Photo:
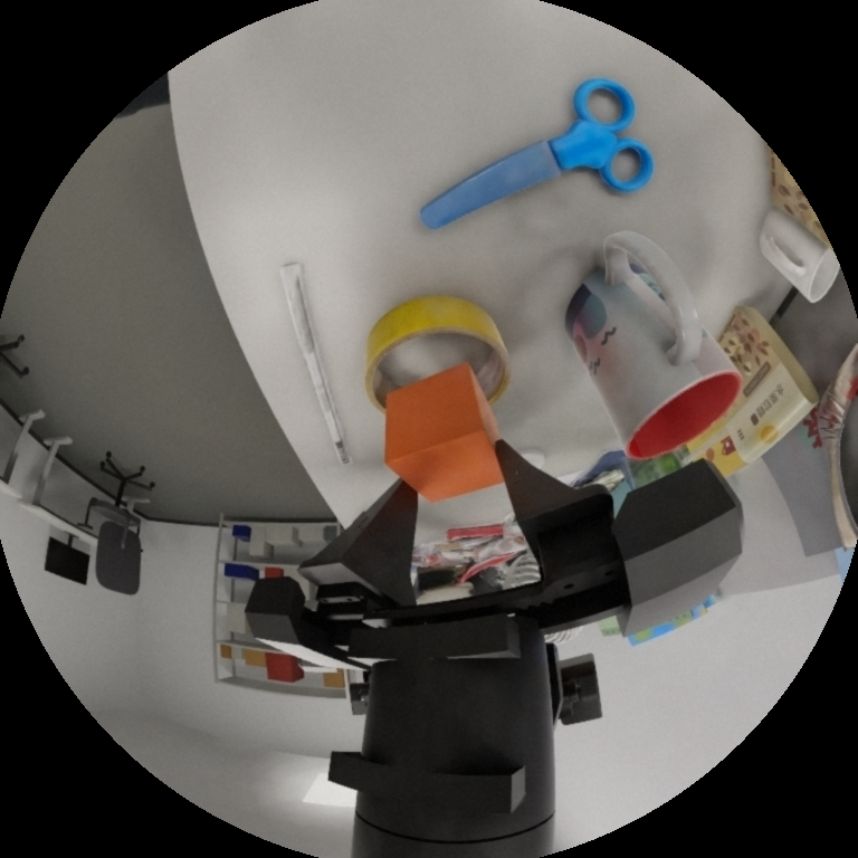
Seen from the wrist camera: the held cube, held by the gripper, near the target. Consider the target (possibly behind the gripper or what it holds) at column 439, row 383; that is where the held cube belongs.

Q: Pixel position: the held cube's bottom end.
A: [444, 405]
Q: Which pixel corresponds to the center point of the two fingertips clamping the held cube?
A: [457, 460]
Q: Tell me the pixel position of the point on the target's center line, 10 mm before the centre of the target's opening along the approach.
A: [441, 396]
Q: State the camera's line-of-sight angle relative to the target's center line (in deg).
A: 49
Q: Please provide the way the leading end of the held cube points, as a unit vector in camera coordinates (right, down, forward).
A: [-0.07, -0.77, 0.63]
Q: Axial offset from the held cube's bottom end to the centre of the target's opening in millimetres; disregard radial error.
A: 9.8 mm
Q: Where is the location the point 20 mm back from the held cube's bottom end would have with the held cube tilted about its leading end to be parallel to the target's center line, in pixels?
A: [448, 433]
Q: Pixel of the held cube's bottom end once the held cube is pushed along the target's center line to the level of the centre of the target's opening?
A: [441, 393]
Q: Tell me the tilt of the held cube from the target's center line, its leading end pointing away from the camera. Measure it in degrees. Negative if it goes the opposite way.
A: +6
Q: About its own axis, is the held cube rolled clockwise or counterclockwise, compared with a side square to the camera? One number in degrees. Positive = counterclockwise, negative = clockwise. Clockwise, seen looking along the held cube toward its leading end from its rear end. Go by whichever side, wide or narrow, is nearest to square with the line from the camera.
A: +18
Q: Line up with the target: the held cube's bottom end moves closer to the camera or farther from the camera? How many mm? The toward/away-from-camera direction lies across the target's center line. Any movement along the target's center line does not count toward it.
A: 9.5 mm closer
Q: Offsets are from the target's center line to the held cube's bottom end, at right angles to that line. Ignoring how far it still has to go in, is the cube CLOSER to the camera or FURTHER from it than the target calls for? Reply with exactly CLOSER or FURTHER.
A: FURTHER
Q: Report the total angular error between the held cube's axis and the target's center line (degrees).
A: 6
